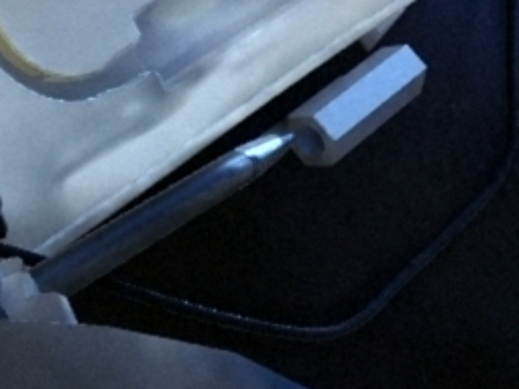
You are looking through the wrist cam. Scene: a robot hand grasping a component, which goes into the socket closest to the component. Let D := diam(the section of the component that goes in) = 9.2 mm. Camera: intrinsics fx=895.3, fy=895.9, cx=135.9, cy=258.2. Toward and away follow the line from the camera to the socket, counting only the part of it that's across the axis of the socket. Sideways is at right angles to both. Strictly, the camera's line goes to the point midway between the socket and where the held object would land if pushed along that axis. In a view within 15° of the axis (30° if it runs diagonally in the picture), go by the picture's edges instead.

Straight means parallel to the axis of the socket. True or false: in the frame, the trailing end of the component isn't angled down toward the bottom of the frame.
True

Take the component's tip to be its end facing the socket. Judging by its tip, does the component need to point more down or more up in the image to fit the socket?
up

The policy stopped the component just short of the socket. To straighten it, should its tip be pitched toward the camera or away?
Its tip should be pitched toward the camera.

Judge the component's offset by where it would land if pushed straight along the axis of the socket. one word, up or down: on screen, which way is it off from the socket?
up

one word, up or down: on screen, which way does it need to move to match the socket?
down
